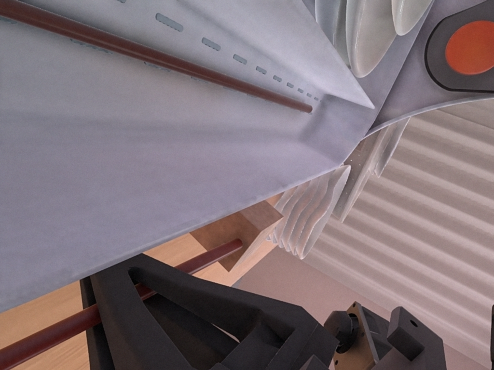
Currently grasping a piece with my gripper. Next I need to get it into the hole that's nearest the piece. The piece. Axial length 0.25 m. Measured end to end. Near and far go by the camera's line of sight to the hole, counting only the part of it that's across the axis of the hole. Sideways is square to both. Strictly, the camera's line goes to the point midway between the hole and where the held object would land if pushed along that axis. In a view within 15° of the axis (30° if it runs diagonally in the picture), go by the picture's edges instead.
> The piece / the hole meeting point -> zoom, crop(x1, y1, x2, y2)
crop(200, 200, 300, 300)
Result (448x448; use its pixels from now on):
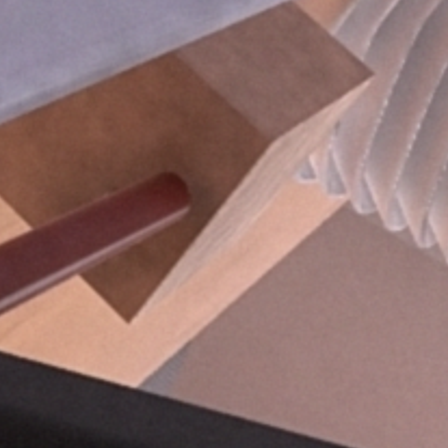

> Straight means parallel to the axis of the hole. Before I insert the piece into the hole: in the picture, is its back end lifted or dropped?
Lifted

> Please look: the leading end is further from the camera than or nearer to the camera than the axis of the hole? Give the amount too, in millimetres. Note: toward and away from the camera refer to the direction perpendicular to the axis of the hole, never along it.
8.9 mm nearer

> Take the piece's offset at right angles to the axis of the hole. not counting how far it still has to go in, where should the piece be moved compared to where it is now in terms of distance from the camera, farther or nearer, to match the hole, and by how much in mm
farther, 8.9 mm
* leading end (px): (168, 196)
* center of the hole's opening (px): (124, 216)
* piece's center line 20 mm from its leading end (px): (84, 237)
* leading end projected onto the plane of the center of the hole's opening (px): (176, 190)
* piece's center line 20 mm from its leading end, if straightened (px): (88, 246)
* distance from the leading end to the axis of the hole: 8.9 mm
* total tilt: 3 degrees
